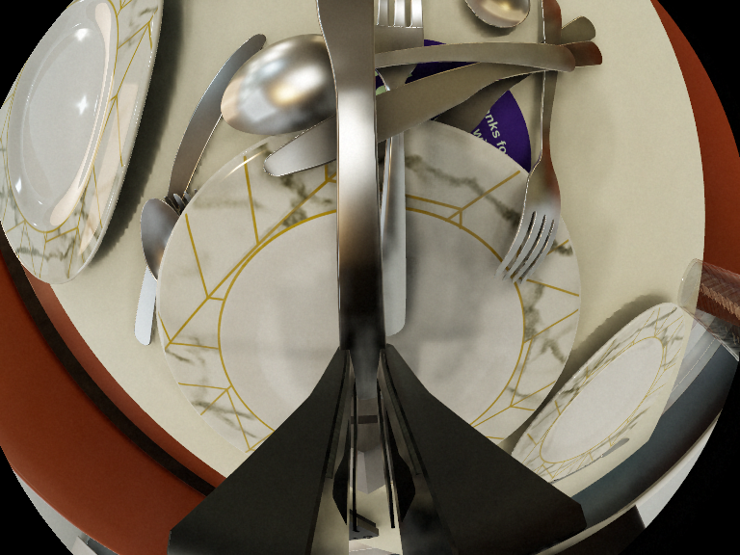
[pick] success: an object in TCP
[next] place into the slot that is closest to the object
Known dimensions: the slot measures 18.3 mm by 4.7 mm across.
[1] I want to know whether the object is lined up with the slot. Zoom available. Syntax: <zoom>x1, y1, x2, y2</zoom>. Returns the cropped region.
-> <zoom>310, 250, 500, 440</zoom>
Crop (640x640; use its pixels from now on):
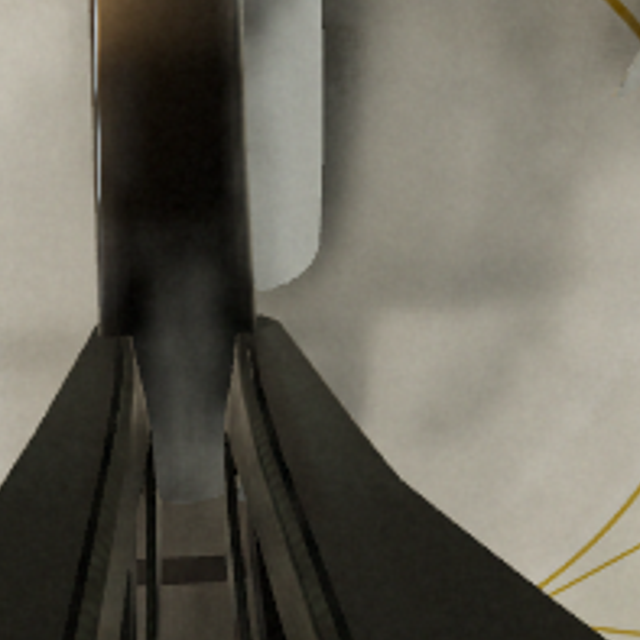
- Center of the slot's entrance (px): x=175, y=570
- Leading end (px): x=186, y=493
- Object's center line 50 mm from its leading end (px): x=166, y=109
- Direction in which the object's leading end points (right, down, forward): [0.03, 0.91, 0.42]
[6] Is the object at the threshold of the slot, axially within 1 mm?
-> No
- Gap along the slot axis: 16 mm
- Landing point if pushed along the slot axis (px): x=191, y=575
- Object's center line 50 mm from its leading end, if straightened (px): x=163, y=99
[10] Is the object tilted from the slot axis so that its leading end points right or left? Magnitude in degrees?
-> Left, 0.2°
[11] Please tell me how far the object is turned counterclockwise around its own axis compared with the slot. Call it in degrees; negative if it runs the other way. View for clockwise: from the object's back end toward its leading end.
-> -0.4
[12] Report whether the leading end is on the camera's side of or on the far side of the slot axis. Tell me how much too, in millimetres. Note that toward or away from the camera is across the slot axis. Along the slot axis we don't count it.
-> Camera's side, 1 mm
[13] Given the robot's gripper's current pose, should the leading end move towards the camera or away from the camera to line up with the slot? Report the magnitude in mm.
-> Away, 1 mm
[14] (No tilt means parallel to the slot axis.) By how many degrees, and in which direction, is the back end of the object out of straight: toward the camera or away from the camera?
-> 2.6°, toward the camera
